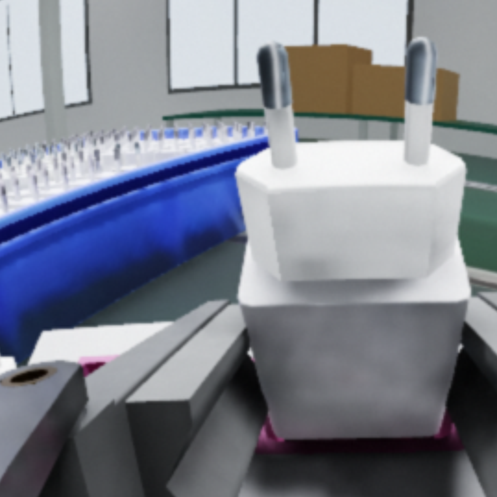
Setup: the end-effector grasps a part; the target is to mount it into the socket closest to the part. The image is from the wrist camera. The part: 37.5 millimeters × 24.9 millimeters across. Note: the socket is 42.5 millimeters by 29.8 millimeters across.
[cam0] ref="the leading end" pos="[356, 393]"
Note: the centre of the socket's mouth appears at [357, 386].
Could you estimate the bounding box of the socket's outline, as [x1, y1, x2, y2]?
[263, 340, 454, 441]

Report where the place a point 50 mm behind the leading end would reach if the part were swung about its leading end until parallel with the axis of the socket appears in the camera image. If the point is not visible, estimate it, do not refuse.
[358, 206]

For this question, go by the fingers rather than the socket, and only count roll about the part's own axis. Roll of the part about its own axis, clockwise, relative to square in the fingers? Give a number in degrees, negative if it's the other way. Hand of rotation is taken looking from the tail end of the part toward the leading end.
0

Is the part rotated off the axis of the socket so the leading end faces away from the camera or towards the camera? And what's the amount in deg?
Away, 3 degrees

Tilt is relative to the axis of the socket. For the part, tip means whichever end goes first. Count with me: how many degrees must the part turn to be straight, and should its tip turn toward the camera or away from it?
3 degrees, toward the camera.

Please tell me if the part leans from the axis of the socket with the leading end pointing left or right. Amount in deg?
Right, 1 degree

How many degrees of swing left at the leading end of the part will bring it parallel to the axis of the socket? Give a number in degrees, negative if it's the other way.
1

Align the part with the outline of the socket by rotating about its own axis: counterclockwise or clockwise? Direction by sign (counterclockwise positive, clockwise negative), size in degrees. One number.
1

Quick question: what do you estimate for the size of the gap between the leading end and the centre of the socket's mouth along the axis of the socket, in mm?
1.0 mm

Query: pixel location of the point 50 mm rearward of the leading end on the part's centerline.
[352, 215]

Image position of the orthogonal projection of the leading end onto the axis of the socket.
[357, 384]

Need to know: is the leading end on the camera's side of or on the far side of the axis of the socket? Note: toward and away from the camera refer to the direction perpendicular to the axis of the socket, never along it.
Camera's side

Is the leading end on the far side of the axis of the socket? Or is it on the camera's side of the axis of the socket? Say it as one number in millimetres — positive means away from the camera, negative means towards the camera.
-2.7
